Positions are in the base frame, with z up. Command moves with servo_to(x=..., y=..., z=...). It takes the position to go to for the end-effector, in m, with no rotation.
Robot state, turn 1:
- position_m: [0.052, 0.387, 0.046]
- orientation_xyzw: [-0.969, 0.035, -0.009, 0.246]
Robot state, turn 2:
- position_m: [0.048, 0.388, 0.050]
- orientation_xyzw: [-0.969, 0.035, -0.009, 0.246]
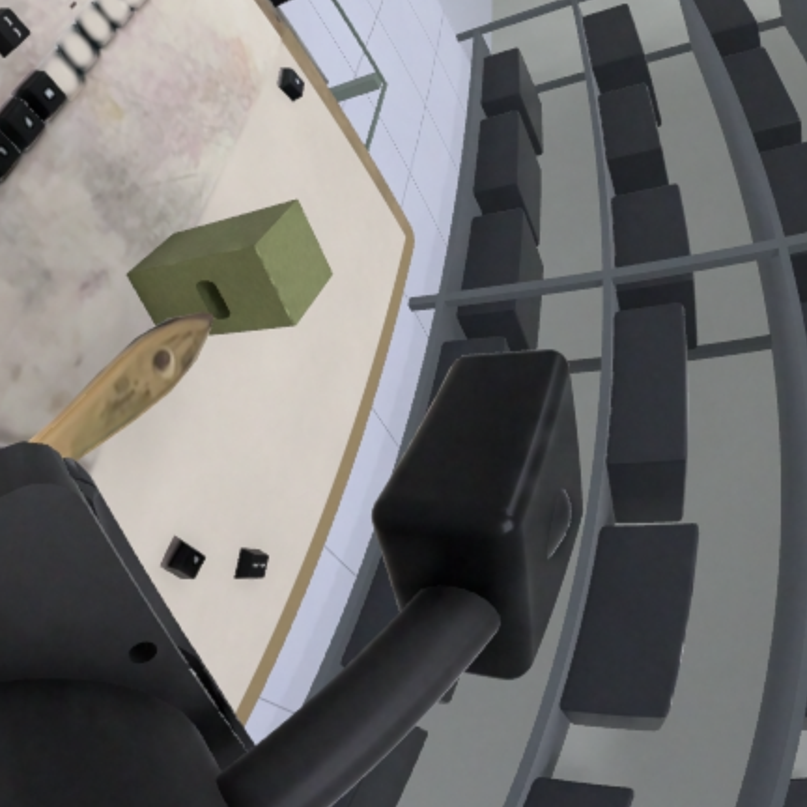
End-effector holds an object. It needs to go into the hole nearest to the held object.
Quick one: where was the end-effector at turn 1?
[0.052, 0.387, 0.046]
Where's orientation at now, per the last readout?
[-0.969, 0.035, -0.009, 0.246]
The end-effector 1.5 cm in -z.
servo_to(x=0.048, y=0.388, z=0.035)
